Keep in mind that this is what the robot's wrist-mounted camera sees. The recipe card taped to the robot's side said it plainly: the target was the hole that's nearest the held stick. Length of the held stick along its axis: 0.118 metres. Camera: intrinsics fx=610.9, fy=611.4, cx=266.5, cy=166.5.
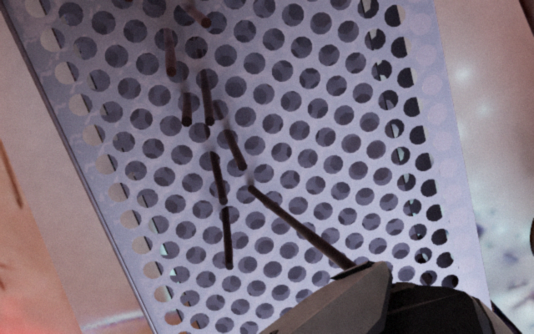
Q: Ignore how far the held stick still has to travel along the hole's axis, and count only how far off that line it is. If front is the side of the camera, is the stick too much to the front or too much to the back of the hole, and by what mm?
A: Too much to the front, 1.9 mm.

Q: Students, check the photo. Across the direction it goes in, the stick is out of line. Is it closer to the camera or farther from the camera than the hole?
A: Closer

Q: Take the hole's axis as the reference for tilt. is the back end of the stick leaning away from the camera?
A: no

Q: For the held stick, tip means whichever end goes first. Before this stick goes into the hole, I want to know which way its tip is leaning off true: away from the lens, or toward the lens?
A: Away from the lens

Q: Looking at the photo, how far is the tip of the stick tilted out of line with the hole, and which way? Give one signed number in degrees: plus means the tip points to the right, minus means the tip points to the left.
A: -9°

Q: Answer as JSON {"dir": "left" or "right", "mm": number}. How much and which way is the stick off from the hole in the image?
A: {"dir": "right", "mm": 2.5}

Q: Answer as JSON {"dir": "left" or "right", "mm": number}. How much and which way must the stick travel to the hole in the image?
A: {"dir": "left", "mm": 2.5}

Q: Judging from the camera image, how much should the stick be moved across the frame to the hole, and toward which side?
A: 2.5 mm toward the left
